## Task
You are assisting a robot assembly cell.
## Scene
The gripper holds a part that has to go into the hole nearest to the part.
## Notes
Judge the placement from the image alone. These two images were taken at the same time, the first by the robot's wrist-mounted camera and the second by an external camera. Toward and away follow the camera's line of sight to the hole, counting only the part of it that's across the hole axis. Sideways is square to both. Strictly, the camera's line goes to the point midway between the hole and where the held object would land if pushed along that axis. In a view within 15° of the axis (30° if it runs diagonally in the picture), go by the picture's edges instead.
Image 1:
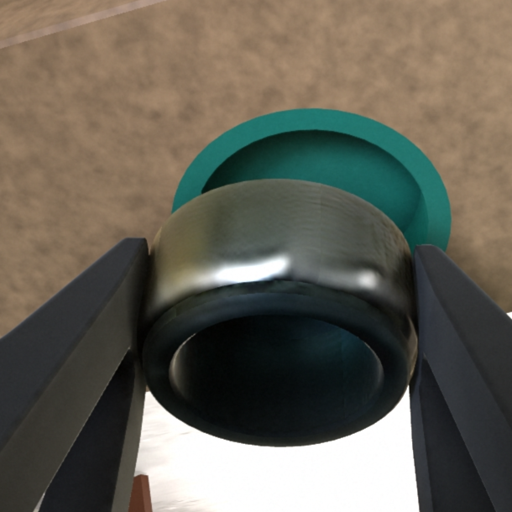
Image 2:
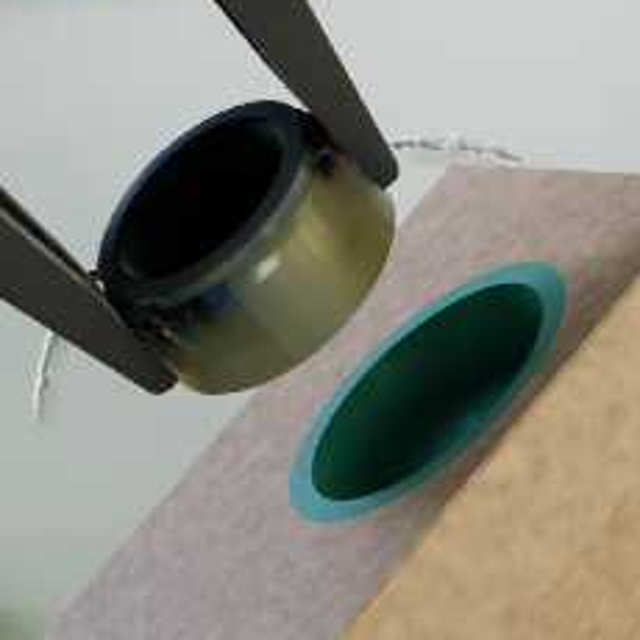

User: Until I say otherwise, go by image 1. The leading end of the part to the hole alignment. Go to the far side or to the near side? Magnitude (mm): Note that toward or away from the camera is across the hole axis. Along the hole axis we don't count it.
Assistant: 8.3 mm to the far side

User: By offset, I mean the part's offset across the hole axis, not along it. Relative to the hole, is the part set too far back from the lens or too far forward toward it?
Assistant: Too far forward toward the lens, 8.3 mm.

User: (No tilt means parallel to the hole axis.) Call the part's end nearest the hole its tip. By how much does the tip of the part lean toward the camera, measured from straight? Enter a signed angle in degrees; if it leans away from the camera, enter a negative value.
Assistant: 9.4°

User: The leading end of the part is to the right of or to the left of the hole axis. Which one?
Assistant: Left

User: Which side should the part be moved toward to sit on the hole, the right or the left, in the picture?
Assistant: right

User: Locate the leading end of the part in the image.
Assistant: (281, 268)

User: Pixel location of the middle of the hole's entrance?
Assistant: (311, 229)

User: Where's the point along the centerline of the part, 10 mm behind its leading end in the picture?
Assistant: (278, 328)

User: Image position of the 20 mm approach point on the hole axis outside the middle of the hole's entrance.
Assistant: (311, 316)

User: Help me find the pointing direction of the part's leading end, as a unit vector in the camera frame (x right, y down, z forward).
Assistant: [0.01, -0.69, 0.73]

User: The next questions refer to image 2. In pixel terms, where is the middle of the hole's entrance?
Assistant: (426, 390)

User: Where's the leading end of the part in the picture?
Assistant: (285, 288)

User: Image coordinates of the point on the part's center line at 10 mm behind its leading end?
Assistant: (237, 237)

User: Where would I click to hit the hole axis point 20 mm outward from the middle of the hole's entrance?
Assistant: (324, 280)

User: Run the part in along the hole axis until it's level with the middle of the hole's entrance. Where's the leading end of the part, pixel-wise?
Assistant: (384, 394)

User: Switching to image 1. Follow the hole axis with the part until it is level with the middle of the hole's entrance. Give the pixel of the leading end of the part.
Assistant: (284, 186)
